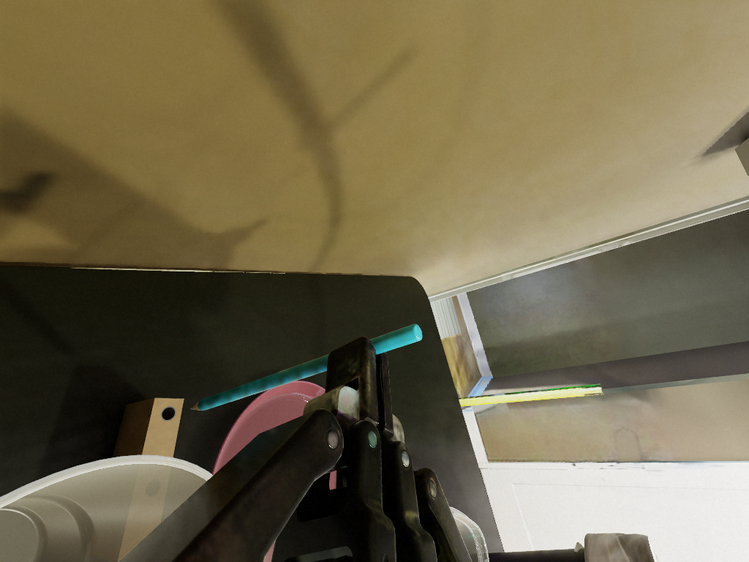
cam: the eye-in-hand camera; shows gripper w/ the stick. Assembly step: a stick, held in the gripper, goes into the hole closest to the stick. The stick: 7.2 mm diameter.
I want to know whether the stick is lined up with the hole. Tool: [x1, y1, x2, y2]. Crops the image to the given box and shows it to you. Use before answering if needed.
[130, 370, 230, 470]
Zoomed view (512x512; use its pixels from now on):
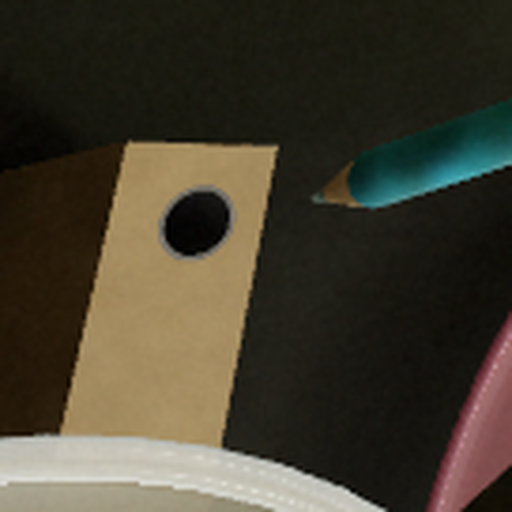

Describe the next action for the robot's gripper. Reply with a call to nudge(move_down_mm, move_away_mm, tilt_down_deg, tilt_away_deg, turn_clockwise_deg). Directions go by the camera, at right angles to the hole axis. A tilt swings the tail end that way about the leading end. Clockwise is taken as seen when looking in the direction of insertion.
nudge(0.4, -5.3, 4, -1, 0)

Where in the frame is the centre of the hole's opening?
(197,223)

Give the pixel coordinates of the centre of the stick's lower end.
(314,198)

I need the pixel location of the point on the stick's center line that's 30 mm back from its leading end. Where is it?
(446,153)

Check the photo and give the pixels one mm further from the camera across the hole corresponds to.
8.4

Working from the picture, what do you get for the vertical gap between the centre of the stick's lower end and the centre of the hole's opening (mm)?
20 mm

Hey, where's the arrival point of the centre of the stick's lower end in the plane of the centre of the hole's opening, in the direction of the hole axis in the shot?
(240,212)
